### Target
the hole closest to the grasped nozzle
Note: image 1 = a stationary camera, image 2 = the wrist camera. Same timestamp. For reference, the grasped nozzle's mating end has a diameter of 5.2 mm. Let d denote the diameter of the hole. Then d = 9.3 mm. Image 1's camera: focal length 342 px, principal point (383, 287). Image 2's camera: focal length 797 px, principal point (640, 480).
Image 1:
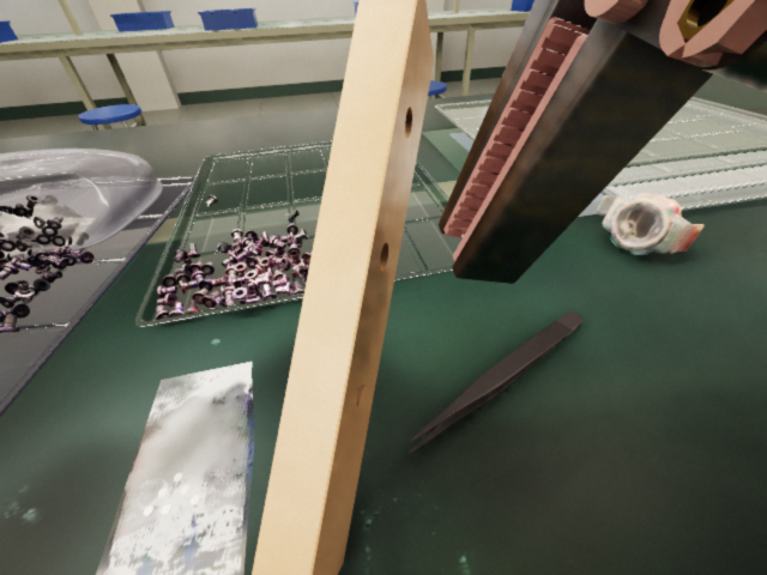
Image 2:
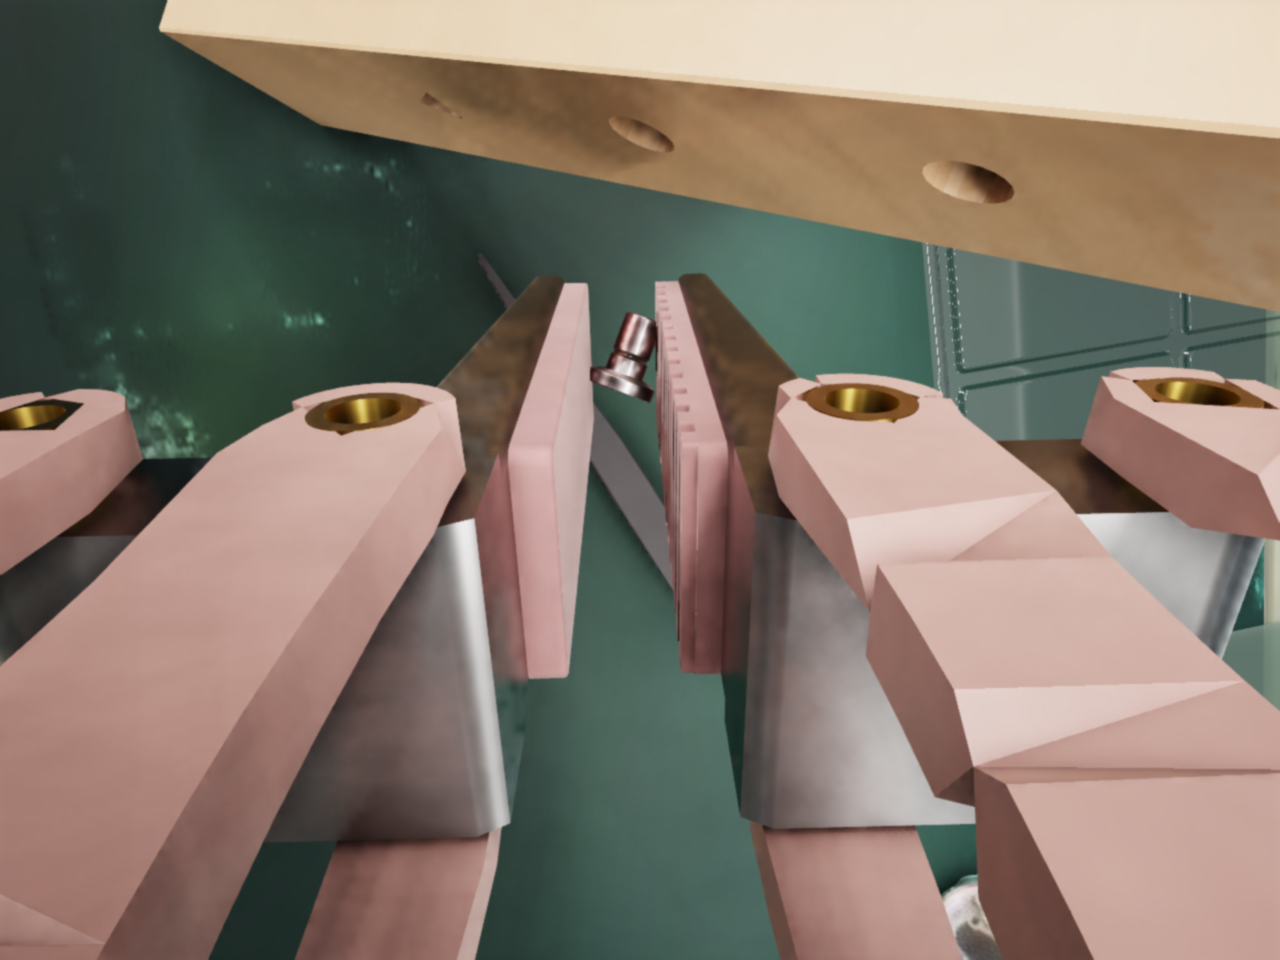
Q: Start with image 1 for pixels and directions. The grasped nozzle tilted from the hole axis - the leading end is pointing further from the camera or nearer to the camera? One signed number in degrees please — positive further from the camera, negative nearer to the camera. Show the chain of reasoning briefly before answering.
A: If it were straight, the grasped nozzle would be seen about 87° from end-on
It's seen about 89° from end-on
Its tail end leans 89 - 87 = 2° further from the camera, so its leading end points nearer to the camera
Final answer: -2
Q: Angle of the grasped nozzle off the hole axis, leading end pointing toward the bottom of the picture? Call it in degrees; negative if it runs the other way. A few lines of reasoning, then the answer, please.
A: Leading end at (460, 240)
10 mm back along its center line: (493, 245)
If it were straight, that would be at (493, 245)
The difference has a component of 0.3 px toward the bottom of the picture
At about 3.31 px/mm, that's 0.3 / 3.31 = 0.1 mm
Its tail end leans asin(0.1 / 10) = 1° that way, so its leading end points toward the top of the picture
Final answer: -1
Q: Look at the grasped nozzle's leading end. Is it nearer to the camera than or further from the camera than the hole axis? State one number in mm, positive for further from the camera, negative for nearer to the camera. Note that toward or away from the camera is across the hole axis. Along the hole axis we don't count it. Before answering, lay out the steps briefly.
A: Image 1: leading end at (460, 240), hole at (384, 256)
Image 2: leading end at (644, 318), hole at (641, 134)
Let g be the gap along the axis, d the offset away from image 1's camera, and s the offset downward in image 1
s ≈ -8.4 mm
In image 1 it looks 22.8 mm out along the axis: 0.97 g + 0.25 d + 0.01 s = 22.8
In image 2 it looks 8.9 mm across the axis (right is positive): 0.77 d - 0.63 s = 8.9
Solving: g = 22.4 mm, d = 4.7 mm
Final answer: 4.7
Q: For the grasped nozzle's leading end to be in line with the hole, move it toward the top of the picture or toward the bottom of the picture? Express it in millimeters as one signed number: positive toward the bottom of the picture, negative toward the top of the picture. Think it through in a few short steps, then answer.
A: Leading end at (460, 240), hole at (384, 256)
Gap along the axis ≈ 22.5 mm
Pushed straight in, it lands at (391, 231)
Its miss has a component of 26.1 px toward the top of the picture
Scale that way ≈ 3.11 px/mm
Offset = 26.1 / 3.11 = 8.4 mm
Final answer: 8.4
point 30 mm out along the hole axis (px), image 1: (480, 271)
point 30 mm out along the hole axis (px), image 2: (561, 347)
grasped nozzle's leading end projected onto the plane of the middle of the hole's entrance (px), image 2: (707, 155)
